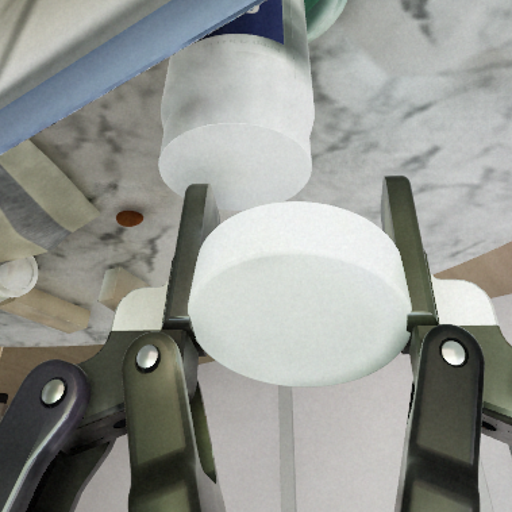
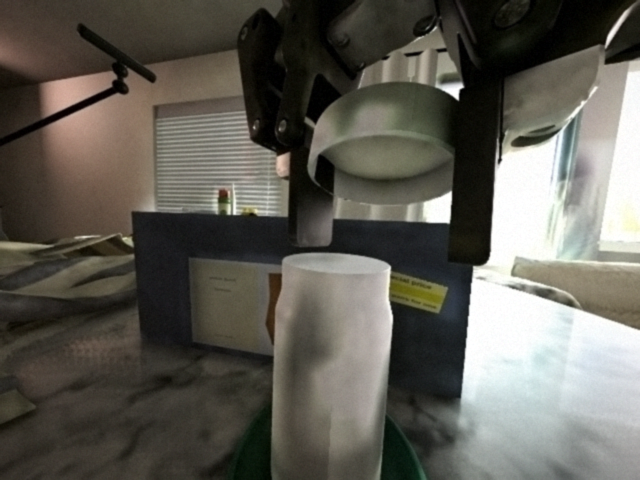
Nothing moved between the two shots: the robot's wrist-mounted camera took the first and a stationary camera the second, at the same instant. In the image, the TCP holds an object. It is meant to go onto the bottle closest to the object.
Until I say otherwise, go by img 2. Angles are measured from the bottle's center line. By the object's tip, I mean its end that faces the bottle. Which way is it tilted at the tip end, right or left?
left

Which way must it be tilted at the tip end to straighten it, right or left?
right

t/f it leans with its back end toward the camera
false

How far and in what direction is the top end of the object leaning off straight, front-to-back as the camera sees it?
13° away from the camera

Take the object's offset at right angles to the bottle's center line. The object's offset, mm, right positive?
13.9 mm

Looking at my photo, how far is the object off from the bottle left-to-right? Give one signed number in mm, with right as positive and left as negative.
+13.9 mm

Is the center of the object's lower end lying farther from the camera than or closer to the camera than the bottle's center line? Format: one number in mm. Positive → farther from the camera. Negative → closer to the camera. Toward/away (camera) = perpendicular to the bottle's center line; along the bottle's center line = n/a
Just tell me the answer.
-8.9

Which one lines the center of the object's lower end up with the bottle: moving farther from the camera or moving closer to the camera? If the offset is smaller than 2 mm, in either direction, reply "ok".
Farther
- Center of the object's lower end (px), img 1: [298, 275]
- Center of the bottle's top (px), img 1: [235, 171]
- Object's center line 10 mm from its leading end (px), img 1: [298, 313]
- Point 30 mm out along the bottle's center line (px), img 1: [231, 275]
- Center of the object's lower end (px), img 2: [377, 181]
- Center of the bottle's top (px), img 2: [335, 260]
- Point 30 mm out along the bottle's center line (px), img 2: [339, 187]
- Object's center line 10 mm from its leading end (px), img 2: [381, 154]
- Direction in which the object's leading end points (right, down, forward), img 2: [-0.17, 0.98, -0.13]
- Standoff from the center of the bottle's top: 30.5 mm
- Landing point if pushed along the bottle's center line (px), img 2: [371, 267]
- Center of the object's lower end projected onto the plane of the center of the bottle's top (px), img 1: [293, 169]
